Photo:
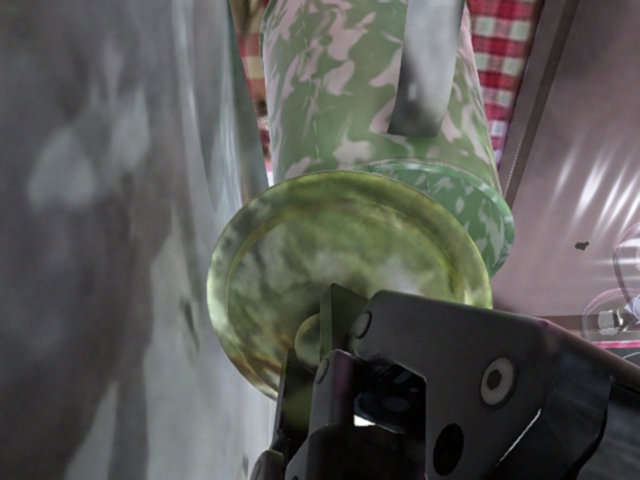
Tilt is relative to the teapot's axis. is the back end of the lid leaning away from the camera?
no

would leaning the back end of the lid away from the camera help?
yes

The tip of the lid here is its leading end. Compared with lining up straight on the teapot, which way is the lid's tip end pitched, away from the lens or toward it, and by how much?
Away from the lens, 30°

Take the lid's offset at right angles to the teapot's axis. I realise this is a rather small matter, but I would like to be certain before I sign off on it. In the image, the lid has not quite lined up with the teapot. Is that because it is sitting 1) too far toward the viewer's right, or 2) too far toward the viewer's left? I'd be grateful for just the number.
2

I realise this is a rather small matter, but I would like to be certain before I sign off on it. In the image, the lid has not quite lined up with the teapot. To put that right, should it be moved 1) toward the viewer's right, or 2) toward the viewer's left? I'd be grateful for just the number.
1

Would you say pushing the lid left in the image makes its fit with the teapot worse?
Yes

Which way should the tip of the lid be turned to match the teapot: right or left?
Left

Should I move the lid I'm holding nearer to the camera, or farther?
I should move it farther.
